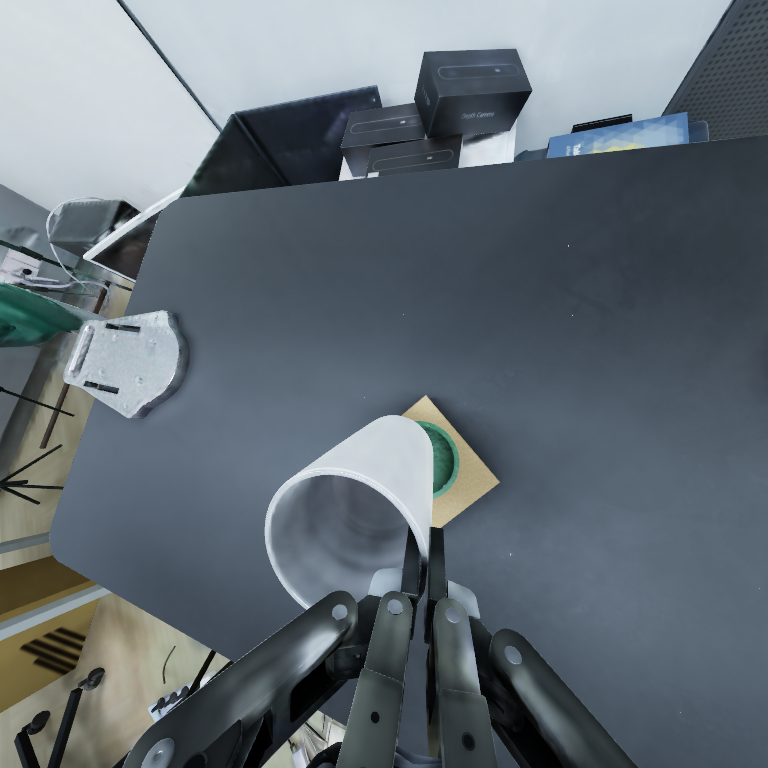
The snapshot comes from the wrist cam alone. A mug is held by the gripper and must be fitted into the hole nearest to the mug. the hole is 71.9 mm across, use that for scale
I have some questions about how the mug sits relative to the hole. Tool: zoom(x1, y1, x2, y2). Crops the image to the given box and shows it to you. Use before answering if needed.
zoom(260, 290, 570, 600)
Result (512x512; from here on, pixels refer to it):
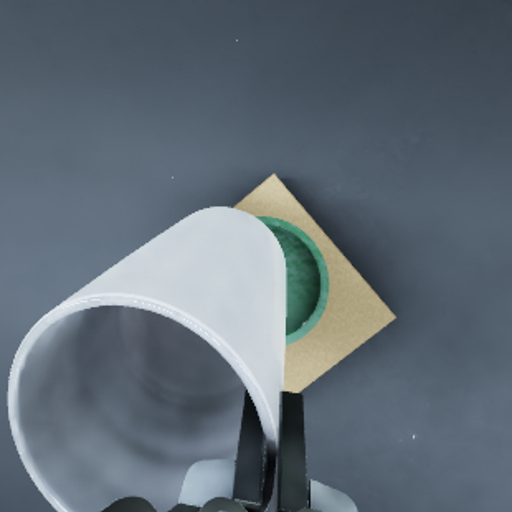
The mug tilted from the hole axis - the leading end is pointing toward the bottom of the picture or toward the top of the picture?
up
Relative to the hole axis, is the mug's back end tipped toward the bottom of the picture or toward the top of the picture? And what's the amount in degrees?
down, 19.4°
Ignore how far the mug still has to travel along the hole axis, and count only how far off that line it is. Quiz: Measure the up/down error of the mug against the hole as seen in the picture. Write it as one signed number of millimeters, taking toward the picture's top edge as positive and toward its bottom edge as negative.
+10.7 mm
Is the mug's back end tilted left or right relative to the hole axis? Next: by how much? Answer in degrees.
right, 0.5°
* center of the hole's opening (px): [263, 280]
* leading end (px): [224, 265]
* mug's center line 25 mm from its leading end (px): [213, 284]
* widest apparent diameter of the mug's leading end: 124 px
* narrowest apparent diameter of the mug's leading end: 112 px
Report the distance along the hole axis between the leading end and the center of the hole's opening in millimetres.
Unclear from nearly end-on: about 21 to 52 mm. A look from the side would help.
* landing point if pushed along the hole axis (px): [239, 263]
